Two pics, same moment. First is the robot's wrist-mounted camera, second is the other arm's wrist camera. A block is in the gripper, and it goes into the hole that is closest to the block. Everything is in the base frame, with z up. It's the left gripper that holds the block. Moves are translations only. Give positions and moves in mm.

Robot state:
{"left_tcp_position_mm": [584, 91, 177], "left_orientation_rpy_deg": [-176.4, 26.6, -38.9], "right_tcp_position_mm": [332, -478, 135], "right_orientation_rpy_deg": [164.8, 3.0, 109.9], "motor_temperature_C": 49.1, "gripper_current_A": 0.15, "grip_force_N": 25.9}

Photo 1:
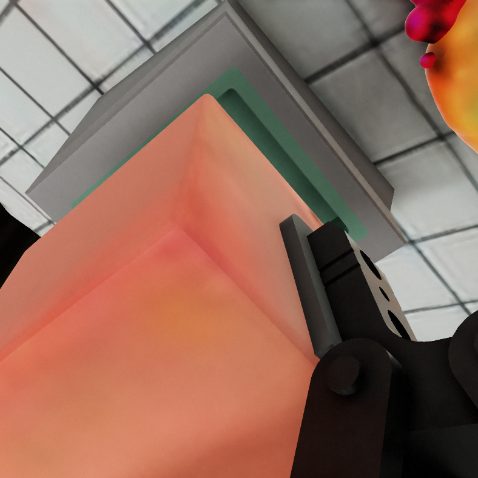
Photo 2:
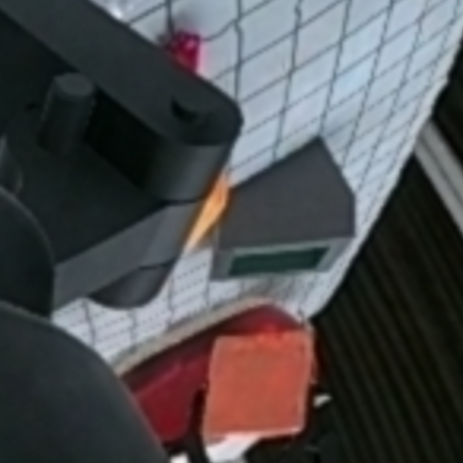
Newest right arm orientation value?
[164.8, 3.0, 109.9]
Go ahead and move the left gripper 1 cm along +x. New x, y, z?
[594, 91, 177]
